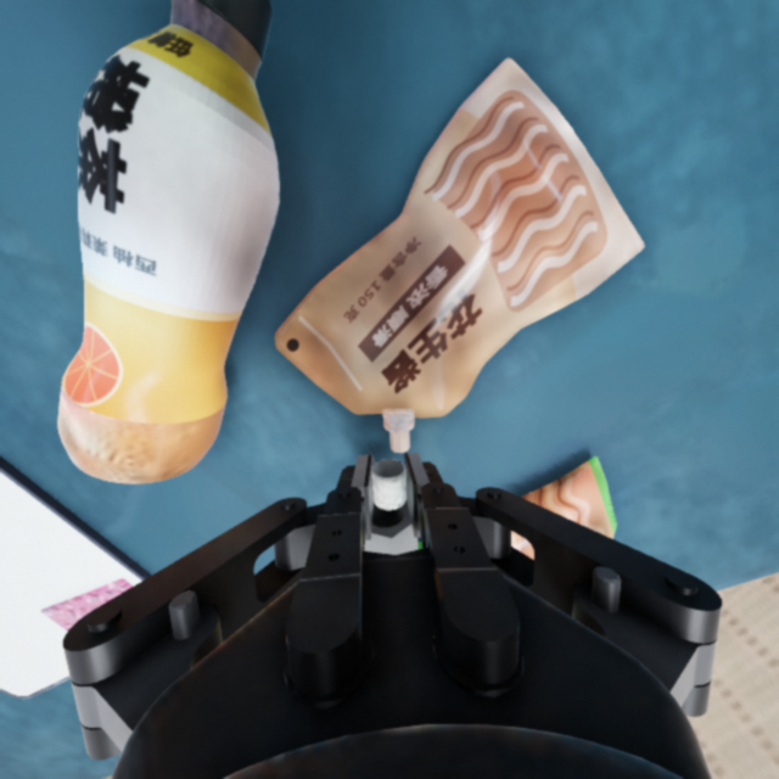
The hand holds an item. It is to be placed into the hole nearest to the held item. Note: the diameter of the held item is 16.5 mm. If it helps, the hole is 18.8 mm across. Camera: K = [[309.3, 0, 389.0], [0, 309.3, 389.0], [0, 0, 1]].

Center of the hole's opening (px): (385, 512)
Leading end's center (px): (389, 499)
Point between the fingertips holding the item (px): (389, 478)
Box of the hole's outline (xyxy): [366, 499, 404, 527]
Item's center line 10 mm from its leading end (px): (389, 483)
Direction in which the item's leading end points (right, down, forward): [0.03, 0.92, 0.40]
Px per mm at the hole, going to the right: 2.0
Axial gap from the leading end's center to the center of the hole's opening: 6 mm
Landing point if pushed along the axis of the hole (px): (390, 509)
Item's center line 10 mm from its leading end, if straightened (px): (388, 483)
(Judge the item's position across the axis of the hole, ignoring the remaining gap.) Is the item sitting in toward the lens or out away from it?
out
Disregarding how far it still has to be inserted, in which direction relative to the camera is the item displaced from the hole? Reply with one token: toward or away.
away
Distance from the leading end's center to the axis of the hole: 3 mm
